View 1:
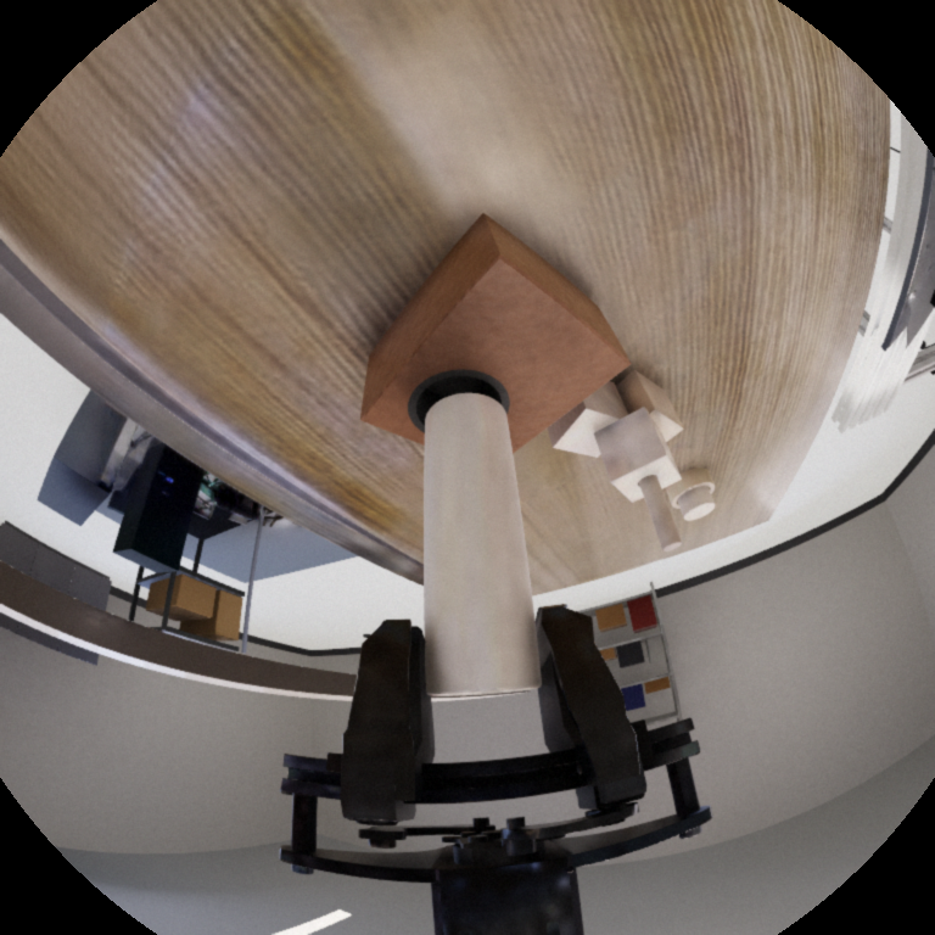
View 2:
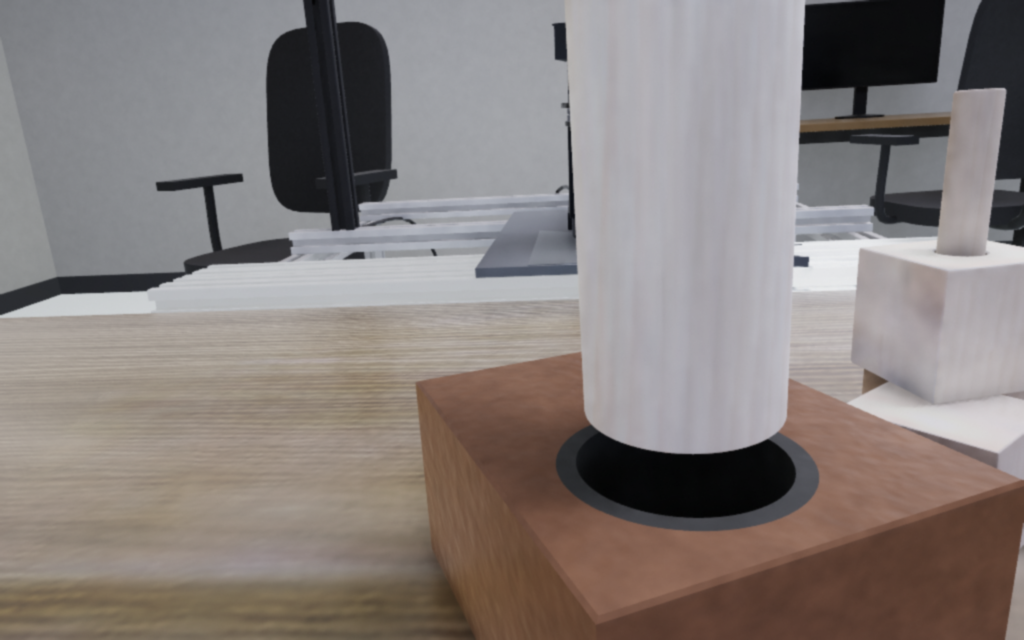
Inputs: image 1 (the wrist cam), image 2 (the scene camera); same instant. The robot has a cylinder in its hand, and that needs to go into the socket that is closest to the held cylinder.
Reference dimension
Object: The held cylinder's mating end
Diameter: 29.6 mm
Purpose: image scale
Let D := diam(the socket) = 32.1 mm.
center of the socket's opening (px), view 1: [459, 408]
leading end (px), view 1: [466, 421]
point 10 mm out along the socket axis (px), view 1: [461, 428]
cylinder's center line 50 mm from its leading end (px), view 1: [475, 552]
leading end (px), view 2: [682, 408]
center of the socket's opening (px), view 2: [682, 460]
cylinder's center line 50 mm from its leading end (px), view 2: [682, 57]
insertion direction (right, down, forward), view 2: [0.06, 0.96, 0.27]
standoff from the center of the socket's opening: 7.7 mm
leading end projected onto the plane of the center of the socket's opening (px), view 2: [681, 454]
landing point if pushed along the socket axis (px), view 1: [464, 406]

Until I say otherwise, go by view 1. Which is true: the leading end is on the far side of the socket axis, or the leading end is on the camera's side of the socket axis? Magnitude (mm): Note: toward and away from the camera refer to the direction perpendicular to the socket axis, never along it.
camera's side, 0.6 mm

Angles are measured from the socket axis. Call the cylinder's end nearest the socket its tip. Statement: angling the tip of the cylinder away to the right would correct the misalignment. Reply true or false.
false

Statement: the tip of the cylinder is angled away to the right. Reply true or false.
true

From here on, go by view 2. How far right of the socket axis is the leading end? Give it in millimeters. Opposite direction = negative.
0.0
